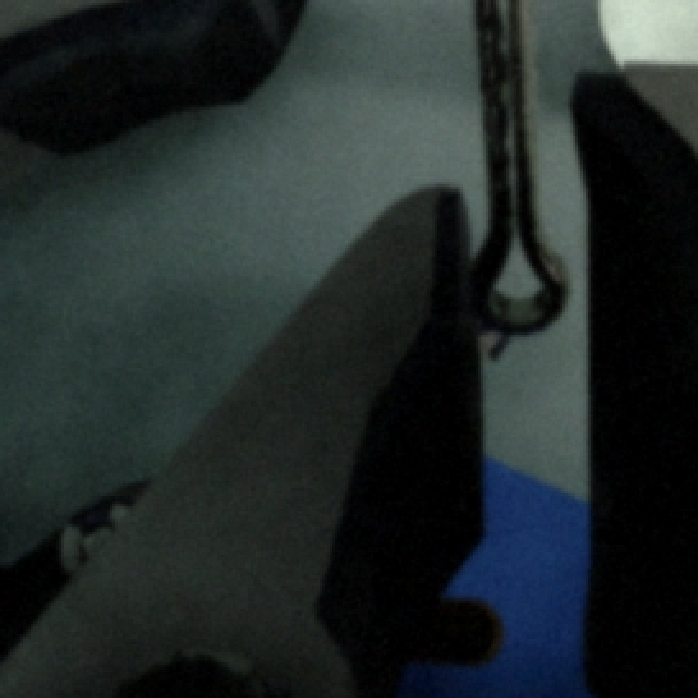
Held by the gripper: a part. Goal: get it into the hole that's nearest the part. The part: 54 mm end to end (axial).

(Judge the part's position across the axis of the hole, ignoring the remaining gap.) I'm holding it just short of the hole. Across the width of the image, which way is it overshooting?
To the right.
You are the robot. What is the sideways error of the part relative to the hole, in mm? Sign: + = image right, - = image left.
+3.6 mm
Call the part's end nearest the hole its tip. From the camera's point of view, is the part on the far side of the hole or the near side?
The far side
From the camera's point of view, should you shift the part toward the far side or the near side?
The near side
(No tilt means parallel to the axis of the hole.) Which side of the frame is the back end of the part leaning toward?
Left
